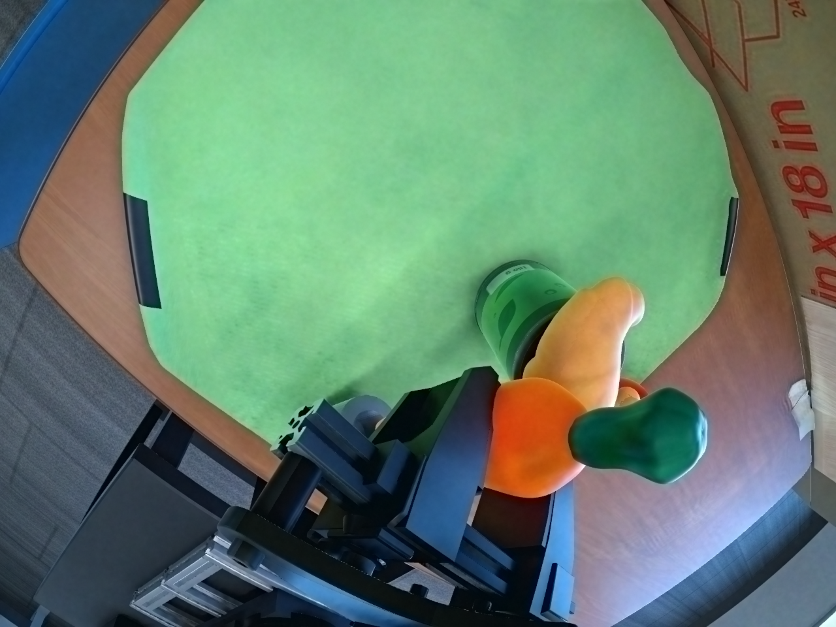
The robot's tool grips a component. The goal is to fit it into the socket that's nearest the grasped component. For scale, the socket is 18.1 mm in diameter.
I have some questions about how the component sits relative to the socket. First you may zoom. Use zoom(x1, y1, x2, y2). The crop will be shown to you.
zoom(310, 360, 410, 460)
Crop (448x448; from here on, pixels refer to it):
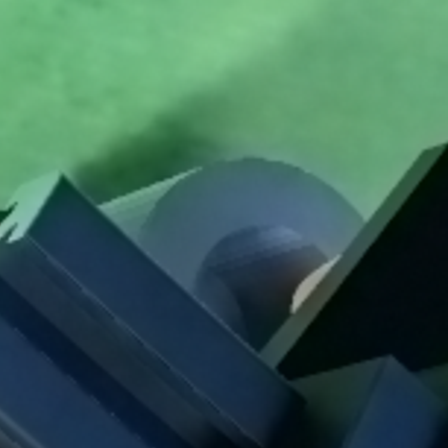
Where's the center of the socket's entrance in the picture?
(274, 318)
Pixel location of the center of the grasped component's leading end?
(316, 308)
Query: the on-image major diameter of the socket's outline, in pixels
192
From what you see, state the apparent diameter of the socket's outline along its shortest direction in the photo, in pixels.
157
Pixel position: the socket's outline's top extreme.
(248, 225)
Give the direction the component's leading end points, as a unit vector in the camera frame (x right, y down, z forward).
[-0.54, 0.21, 0.82]
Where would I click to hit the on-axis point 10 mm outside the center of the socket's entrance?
(336, 301)
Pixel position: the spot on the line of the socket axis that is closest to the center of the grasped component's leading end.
(345, 299)
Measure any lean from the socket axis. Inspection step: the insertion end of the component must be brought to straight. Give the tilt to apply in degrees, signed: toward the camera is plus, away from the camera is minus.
10.3°
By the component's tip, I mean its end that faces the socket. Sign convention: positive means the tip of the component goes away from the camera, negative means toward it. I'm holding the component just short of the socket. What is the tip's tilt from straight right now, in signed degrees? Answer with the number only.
10.3
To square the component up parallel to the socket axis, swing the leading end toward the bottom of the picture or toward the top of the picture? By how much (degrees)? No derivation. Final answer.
8.0 deg down
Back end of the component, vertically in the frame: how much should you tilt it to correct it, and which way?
8.0°, up
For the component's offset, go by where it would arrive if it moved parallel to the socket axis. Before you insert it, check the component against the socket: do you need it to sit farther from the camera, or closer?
Farther
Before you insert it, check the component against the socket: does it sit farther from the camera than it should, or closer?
Closer
